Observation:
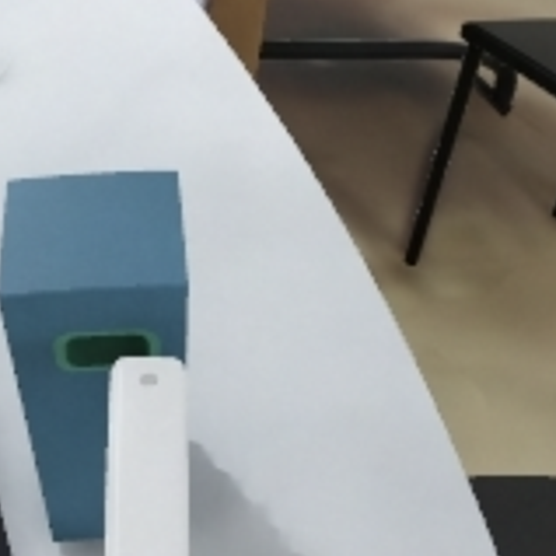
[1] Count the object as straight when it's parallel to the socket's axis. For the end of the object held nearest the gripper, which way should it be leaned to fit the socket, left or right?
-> right

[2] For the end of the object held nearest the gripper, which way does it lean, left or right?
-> left

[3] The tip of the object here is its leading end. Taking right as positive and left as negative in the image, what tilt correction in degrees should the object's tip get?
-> -2.0°

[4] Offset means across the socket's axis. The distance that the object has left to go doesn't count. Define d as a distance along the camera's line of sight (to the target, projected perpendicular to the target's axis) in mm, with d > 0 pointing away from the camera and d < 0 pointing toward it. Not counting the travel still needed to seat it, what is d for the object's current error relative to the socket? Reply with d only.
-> -5.8

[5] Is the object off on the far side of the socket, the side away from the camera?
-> No

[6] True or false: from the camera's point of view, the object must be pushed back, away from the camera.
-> True

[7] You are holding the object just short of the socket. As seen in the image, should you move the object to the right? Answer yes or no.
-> No
